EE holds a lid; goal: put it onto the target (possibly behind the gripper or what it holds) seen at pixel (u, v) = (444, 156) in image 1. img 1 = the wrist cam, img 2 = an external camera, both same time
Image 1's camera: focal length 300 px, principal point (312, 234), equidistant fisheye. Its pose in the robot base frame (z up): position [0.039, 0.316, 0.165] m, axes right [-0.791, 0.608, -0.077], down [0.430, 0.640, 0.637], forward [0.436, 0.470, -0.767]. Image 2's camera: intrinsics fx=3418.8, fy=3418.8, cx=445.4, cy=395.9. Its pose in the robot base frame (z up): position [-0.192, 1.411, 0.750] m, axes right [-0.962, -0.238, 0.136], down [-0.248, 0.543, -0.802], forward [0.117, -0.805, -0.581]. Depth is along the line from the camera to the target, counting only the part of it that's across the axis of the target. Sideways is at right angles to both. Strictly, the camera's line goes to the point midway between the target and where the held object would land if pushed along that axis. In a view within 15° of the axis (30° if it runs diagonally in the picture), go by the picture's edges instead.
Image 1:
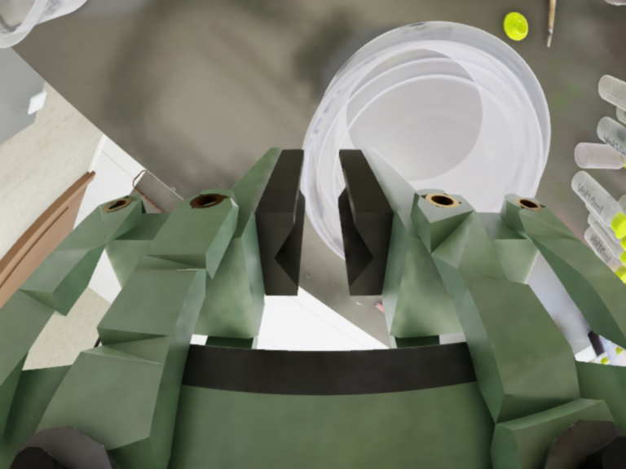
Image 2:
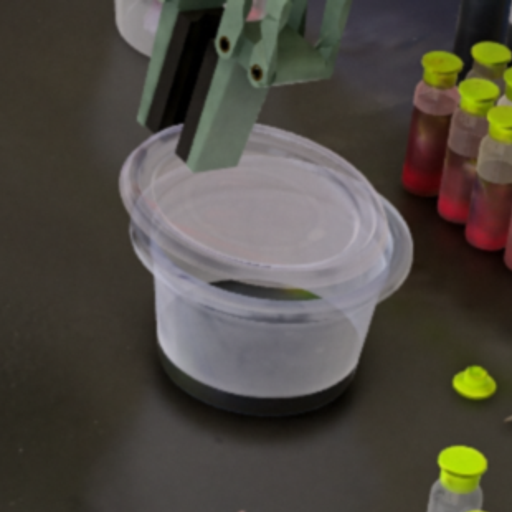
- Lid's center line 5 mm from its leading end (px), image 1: (439, 183)
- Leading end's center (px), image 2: (254, 207)
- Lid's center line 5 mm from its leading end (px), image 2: (257, 196)
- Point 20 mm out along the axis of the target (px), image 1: (461, 181)
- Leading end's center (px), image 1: (434, 177)
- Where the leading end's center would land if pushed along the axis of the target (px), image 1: (429, 167)
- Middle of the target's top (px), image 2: (272, 230)

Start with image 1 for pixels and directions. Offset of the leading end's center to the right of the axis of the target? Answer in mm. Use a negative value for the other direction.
-8

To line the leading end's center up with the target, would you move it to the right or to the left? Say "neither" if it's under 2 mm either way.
Right
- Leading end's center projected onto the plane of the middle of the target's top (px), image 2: (252, 227)

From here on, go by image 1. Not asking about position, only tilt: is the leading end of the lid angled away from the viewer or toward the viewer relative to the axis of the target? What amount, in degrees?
Away, 1°

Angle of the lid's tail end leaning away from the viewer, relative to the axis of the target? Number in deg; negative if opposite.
-1
